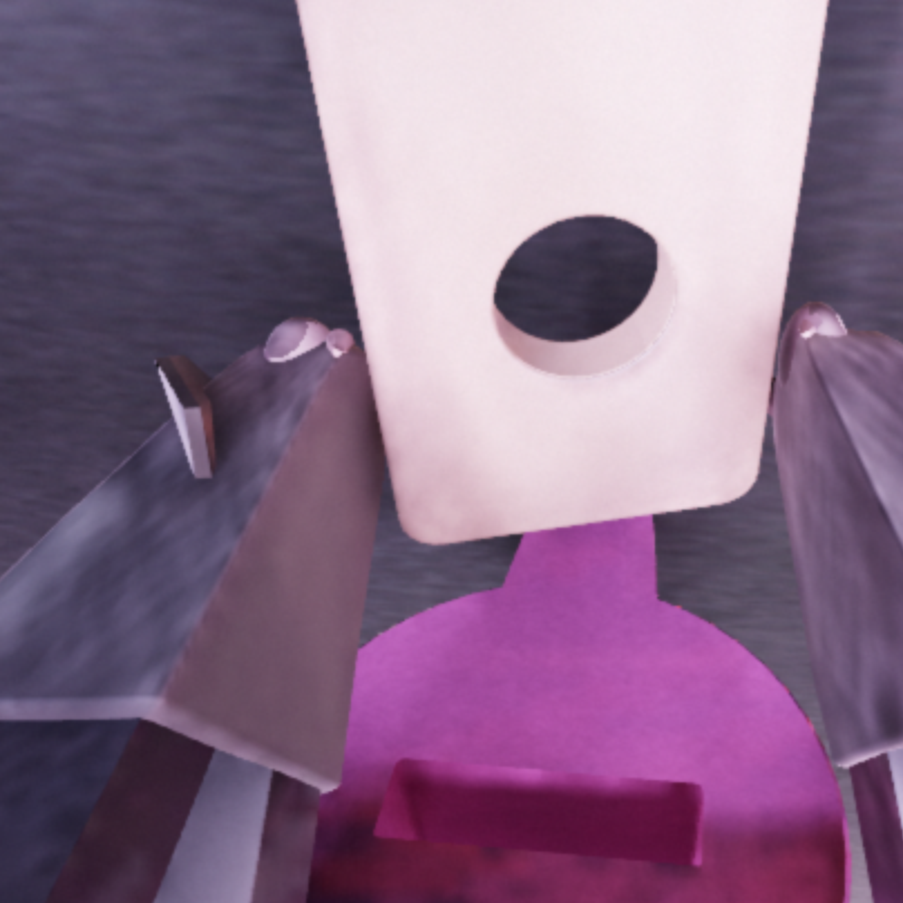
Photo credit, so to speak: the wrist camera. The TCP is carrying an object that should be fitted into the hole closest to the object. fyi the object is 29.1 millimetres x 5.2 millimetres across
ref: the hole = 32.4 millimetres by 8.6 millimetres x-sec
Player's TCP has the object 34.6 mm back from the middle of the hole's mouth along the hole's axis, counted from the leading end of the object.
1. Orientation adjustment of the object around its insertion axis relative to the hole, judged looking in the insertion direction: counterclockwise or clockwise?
clockwise

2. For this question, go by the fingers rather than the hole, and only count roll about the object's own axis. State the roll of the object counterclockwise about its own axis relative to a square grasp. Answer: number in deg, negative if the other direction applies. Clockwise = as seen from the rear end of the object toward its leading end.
10.9

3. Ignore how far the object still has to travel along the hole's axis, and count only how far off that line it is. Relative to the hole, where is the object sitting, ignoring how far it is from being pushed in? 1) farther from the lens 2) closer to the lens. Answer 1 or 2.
1

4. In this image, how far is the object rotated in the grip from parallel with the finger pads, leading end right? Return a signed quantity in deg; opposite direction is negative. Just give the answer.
-1.7

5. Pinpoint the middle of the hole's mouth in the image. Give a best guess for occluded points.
(542, 809)

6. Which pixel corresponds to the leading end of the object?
(582, 504)

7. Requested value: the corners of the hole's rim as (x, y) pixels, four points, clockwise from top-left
(397, 757), (703, 784), (701, 866), (372, 836)

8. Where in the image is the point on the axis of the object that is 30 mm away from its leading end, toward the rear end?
(575, 158)

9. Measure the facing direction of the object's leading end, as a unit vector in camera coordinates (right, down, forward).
[-0.02, 0.77, 0.64]

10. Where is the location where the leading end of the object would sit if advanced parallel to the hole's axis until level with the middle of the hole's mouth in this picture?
(588, 735)

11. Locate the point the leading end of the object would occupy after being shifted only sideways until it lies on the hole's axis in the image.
(521, 579)

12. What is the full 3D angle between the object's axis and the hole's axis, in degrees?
0.4°
